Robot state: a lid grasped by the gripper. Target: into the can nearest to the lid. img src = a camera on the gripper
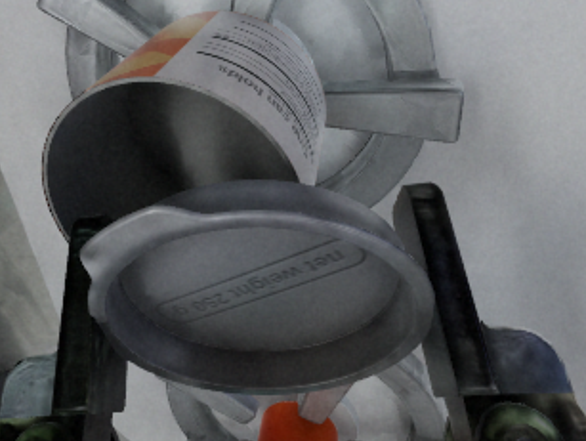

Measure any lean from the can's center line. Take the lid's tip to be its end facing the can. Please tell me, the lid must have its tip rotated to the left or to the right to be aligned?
To the right.
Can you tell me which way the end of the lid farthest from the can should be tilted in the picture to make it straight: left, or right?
Left
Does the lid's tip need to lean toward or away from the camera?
It needs to lean away from the camera.
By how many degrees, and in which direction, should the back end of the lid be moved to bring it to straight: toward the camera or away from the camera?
10°, toward the camera
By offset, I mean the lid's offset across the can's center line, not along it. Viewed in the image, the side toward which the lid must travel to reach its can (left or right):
Left
